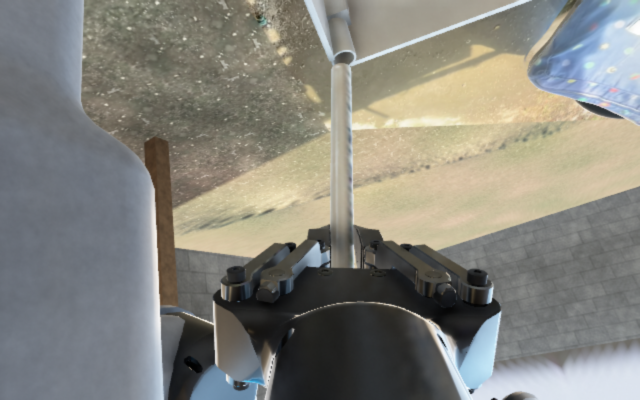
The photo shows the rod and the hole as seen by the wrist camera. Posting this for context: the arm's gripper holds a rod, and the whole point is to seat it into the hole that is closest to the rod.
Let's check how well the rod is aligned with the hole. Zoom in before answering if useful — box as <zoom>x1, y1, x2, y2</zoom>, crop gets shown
<zoom>300, 40, 400, 140</zoom>
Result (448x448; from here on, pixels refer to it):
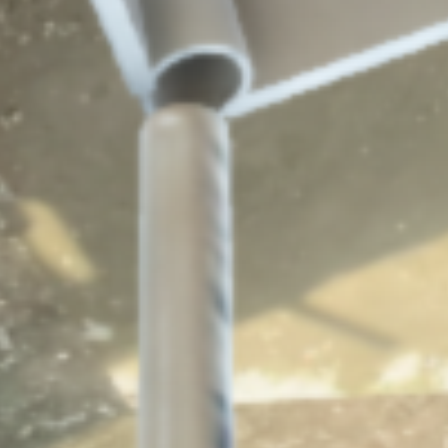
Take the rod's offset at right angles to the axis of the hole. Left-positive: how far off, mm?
3.7 mm
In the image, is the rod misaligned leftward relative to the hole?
Yes
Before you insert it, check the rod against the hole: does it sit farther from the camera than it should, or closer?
Farther
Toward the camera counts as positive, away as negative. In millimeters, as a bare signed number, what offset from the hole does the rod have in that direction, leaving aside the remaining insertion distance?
-5.2
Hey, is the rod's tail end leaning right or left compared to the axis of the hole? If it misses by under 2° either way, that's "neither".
left
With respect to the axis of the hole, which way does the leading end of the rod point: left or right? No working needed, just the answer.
right
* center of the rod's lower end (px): (184, 132)
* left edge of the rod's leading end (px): (140, 139)
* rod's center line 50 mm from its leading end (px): (185, 402)
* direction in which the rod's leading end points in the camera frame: [0.02, -0.93, 0.36]
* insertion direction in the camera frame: [-0.19, -0.91, 0.36]
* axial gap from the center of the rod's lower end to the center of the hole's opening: 3.4 mm
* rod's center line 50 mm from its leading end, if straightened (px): (255, 395)
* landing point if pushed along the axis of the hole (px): (179, 116)
